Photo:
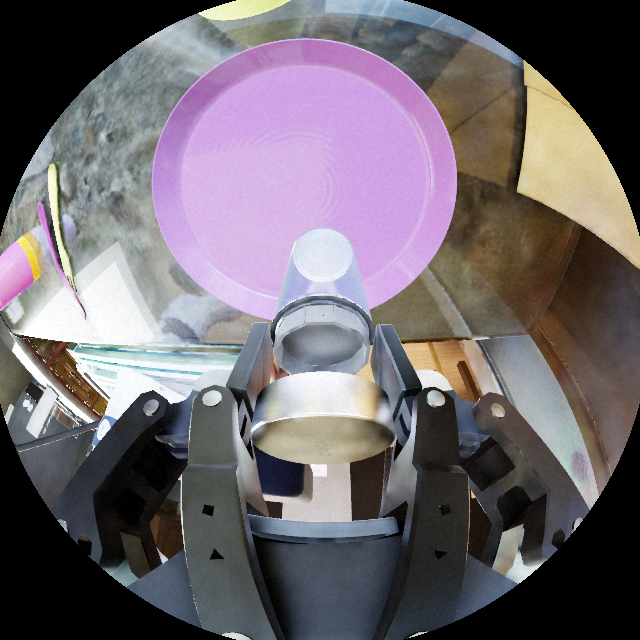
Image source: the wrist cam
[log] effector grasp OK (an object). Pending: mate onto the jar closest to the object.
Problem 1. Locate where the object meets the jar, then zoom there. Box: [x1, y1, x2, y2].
[190, 280, 400, 490]
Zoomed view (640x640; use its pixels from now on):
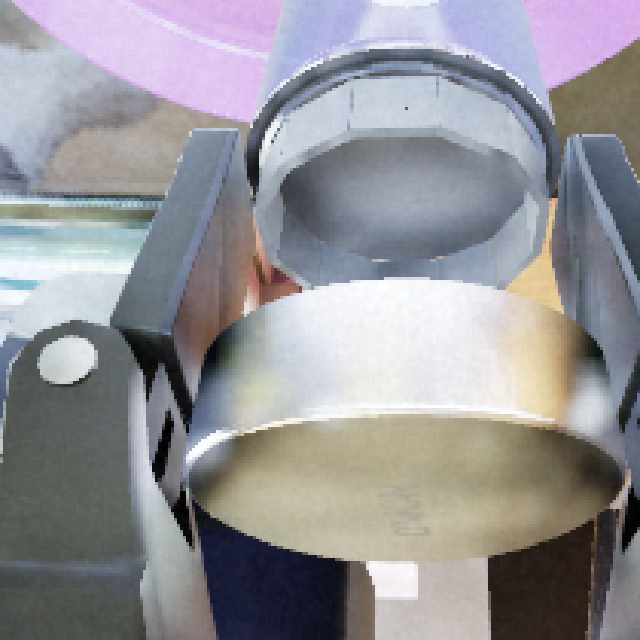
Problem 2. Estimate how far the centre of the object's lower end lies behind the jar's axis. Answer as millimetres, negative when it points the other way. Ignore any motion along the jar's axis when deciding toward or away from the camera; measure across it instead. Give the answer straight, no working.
0.7
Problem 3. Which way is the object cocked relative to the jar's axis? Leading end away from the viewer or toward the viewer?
away
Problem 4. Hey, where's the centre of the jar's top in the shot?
[402, 235]
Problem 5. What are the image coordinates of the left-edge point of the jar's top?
[256, 233]
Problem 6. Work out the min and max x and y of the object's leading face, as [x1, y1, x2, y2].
[202, 278, 606, 476]
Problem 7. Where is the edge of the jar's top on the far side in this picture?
[402, 315]
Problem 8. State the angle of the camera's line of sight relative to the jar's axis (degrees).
51°
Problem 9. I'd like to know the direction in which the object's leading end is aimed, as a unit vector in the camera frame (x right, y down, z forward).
[0.01, -0.62, 0.78]
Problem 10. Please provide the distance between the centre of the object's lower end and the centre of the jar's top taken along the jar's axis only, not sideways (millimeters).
22.7 mm
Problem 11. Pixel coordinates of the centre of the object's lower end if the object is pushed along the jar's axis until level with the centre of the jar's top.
[405, 239]
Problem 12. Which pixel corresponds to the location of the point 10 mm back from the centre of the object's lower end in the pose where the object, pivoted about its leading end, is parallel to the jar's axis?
[404, 488]
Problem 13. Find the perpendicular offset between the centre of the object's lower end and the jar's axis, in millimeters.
0.8 mm
